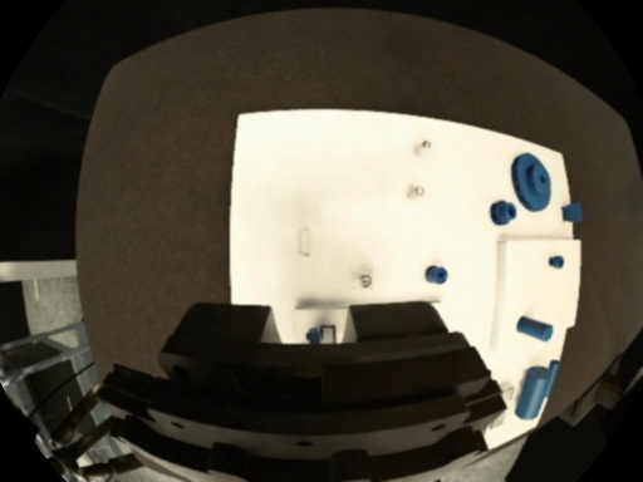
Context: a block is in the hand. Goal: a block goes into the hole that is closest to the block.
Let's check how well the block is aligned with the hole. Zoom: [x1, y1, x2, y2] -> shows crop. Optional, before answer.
[250, 270, 380, 400]
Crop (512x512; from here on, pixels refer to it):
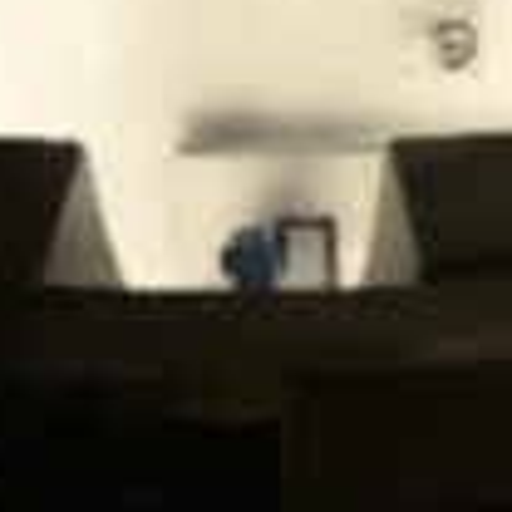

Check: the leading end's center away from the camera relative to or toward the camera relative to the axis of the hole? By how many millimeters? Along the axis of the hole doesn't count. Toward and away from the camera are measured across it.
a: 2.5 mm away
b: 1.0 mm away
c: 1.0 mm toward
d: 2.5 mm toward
d

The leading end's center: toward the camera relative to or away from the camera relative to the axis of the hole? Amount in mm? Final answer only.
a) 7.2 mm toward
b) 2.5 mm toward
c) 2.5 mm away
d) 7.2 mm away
b

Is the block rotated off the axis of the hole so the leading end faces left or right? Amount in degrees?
Hard to tell from this view: somewhere between 7° left and 22° right. A closer look or another angle would help.

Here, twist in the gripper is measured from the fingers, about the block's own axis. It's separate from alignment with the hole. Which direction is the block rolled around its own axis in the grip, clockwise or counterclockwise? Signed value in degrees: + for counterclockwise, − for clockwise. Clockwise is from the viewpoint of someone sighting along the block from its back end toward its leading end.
9

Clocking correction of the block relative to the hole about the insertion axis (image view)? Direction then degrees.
CW 9 deg

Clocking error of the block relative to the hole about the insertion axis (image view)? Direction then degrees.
CCW 9 deg

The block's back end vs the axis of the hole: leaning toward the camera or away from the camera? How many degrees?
Can't tell exactly from this view: somewhere between 23° toward and 10° away. A closer look or another angle would help.
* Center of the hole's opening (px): (306, 274)
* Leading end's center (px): (256, 271)
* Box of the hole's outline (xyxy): [285, 227, 326, 319]
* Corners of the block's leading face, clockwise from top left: (230, 230), (265, 225), (282, 310), (248, 316)
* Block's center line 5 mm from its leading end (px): (256, 283)
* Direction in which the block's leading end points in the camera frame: [-0.03, -0.03, 1.00]

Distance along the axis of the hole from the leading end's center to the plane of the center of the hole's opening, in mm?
Hard to tell from this far: probably 0 to 7 mm. A closer look would settle it.
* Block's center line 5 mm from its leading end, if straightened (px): (256, 281)
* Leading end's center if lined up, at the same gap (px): (307, 282)
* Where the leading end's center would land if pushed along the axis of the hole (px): (256, 264)
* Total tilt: 4°
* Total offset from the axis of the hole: 9.6 mm
